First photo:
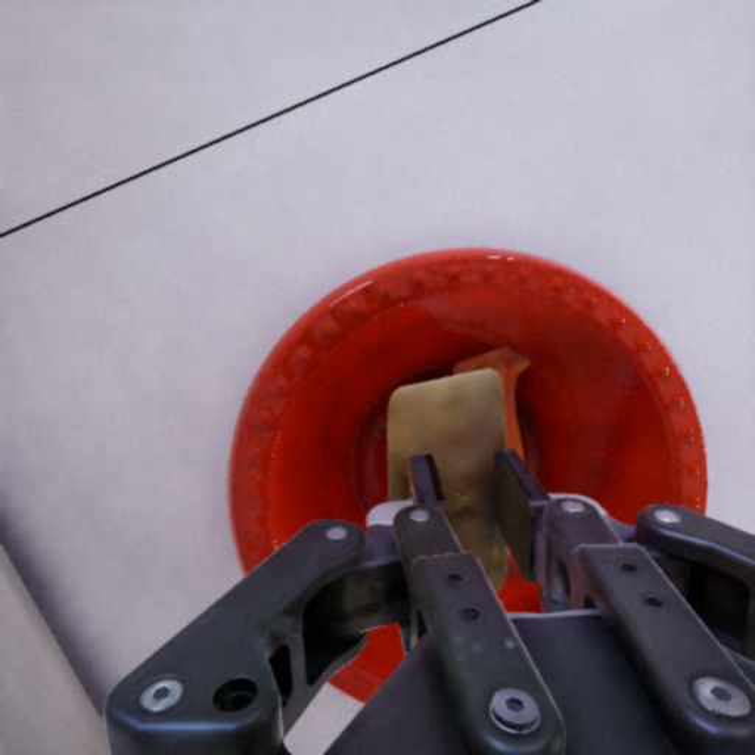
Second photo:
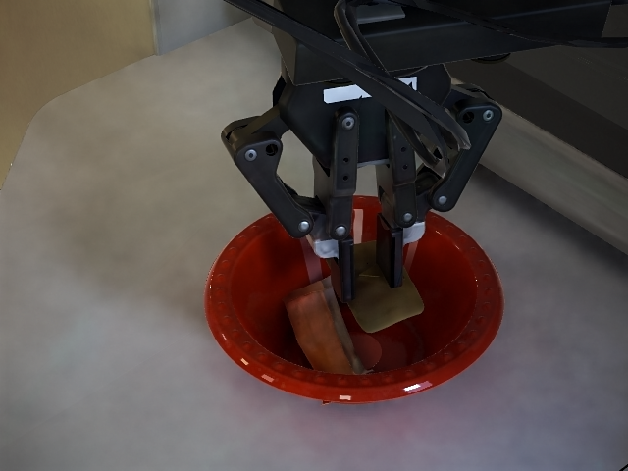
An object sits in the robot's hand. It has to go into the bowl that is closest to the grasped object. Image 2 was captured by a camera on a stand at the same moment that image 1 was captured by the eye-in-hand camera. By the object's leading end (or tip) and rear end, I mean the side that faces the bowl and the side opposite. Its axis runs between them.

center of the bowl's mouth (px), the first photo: [477, 494]
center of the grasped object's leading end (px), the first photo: [446, 483]
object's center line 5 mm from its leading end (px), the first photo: [450, 487]
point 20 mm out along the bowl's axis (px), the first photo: [495, 514]
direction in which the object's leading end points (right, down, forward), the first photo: [-0.08, -0.09, 0.99]
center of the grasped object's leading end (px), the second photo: [374, 285]
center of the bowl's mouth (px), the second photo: [353, 285]
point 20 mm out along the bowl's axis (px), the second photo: [354, 255]
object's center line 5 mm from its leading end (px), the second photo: [374, 278]
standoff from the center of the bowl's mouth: 1 mm
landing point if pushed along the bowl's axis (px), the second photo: [374, 287]
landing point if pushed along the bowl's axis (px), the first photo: [446, 482]
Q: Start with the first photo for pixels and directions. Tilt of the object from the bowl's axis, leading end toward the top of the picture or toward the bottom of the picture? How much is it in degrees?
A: up, 1 deg
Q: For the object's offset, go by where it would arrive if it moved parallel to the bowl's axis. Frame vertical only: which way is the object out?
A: Toward the top
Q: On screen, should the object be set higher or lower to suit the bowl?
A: lower
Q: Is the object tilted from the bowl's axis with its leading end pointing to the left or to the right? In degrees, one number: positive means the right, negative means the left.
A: -1
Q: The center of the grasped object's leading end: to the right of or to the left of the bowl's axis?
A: left
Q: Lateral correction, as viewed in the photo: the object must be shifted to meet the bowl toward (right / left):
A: Right
